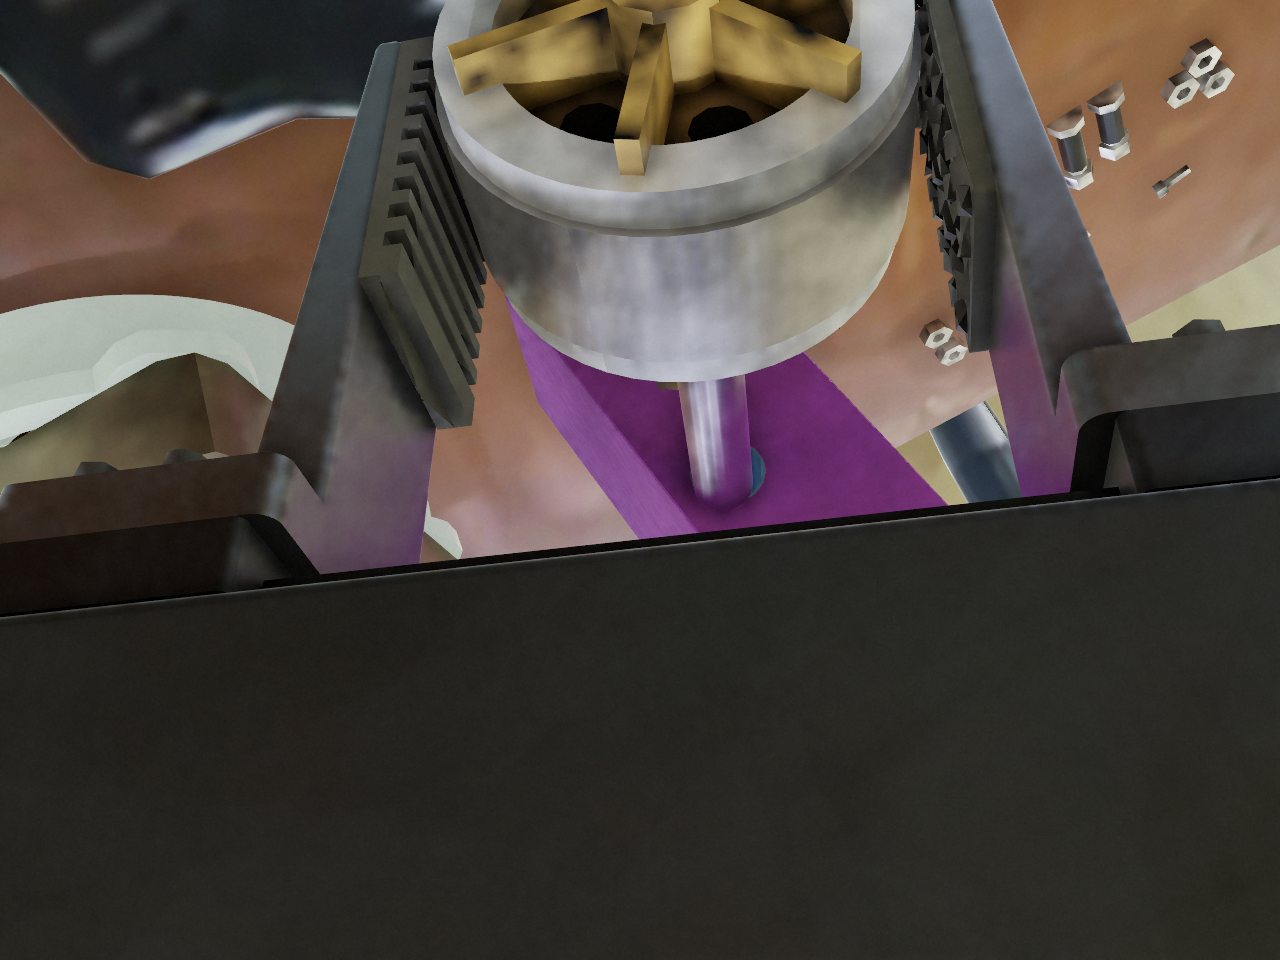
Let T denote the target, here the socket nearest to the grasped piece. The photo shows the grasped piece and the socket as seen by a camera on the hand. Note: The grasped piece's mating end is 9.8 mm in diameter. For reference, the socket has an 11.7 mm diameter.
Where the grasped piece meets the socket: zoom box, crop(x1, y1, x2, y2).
crop(630, 360, 850, 580)
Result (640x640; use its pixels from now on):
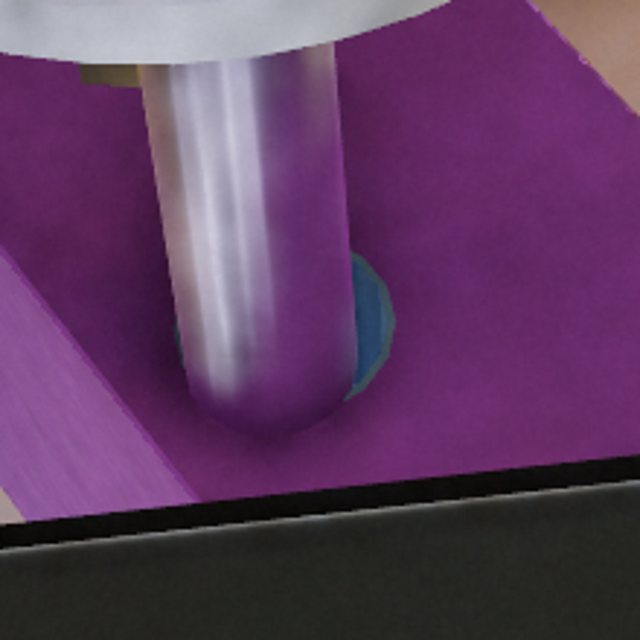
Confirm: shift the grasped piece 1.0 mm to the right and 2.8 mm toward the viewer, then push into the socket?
Not yet. That move goes the wrong way. Move the grasped piece 1.0 mm to the right and 2.8 mm away from the viewer. Then slide it straight in.
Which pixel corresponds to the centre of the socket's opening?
(284, 324)
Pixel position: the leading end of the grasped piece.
(271, 362)
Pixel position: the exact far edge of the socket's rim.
(275, 240)
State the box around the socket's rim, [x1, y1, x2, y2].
[184, 241, 385, 410]
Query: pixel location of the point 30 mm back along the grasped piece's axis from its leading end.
(234, 50)
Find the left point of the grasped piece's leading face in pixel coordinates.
(184, 372)
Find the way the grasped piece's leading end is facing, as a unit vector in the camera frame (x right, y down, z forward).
[0.12, 0.53, 0.84]
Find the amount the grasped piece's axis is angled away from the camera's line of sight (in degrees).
32°
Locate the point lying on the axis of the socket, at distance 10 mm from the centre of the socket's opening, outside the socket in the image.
(274, 227)
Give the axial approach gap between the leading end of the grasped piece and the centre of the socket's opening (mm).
0.4 mm
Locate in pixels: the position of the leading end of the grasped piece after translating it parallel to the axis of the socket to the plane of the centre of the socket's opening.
(271, 366)
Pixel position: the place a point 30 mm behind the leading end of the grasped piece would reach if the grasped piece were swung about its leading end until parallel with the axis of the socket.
(236, 46)
